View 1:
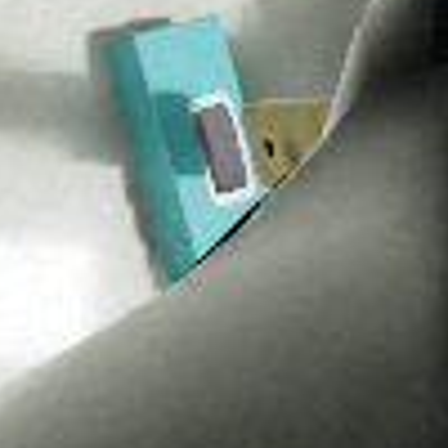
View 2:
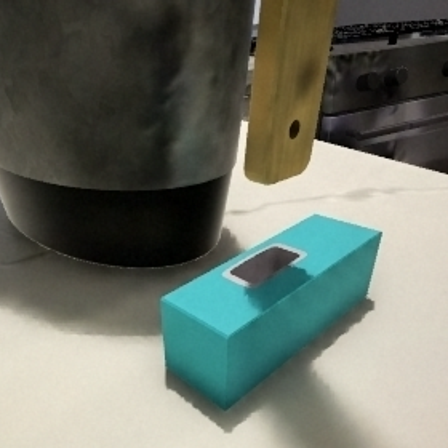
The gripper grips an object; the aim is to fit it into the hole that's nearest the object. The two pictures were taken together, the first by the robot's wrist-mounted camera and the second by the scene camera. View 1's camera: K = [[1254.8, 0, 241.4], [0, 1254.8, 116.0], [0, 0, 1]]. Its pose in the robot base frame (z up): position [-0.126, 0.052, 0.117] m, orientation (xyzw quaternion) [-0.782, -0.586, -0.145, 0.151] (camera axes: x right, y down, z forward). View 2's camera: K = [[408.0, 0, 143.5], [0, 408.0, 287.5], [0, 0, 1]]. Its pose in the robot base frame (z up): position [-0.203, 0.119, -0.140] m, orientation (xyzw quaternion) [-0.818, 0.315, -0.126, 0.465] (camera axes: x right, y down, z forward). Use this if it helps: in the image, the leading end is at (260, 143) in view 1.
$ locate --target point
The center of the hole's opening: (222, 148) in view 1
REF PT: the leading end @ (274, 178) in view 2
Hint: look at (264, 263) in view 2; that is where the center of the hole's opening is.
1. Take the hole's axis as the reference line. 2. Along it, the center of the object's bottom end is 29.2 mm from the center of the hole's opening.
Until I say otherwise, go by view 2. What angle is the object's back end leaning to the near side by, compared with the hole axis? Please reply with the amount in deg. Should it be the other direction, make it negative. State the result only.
-2
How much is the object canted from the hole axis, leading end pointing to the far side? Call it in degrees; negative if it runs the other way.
-2
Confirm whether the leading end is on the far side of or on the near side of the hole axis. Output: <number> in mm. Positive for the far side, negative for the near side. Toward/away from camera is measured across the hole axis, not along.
-1.3
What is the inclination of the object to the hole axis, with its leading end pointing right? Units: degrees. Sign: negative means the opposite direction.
-3
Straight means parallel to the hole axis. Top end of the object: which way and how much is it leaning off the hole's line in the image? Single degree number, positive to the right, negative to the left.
3°
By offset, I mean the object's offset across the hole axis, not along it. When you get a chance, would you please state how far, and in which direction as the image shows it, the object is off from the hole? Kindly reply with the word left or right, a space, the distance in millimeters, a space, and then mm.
right 0.9 mm
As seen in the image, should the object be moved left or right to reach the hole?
Left
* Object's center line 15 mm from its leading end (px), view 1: (285, 143)
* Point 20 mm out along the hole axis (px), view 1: (251, 145)
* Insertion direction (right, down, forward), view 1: [-0.40, 0.07, 0.91]
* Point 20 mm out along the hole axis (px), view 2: (269, 206)
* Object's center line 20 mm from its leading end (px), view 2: (284, 104)
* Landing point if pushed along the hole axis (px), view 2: (267, 265)
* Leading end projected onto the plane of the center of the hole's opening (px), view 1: (217, 148)
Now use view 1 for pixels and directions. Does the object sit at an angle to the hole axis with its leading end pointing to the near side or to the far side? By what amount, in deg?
0 degrees
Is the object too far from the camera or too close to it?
Too close to the camera, by 1.5 mm.
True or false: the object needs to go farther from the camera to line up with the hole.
True
